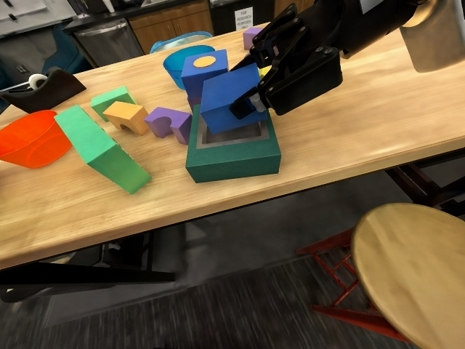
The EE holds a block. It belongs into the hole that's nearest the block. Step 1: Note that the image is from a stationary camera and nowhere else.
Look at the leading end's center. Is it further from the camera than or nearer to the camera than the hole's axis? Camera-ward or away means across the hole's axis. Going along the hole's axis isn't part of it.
further
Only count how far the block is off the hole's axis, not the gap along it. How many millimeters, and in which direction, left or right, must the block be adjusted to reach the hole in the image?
12 mm, left
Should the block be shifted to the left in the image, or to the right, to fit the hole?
It should be shifted to the left.
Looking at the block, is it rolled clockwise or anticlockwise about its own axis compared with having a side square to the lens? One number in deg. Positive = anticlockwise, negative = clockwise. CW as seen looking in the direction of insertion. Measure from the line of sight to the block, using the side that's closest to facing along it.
-9
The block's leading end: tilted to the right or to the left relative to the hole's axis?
right
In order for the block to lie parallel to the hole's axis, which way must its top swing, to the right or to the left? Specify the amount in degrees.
right, 10°
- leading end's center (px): [237, 110]
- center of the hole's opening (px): [230, 120]
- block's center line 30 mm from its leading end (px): [230, 91]
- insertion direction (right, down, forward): [0.15, 0.54, 0.83]
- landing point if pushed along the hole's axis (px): [237, 114]
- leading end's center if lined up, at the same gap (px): [229, 116]
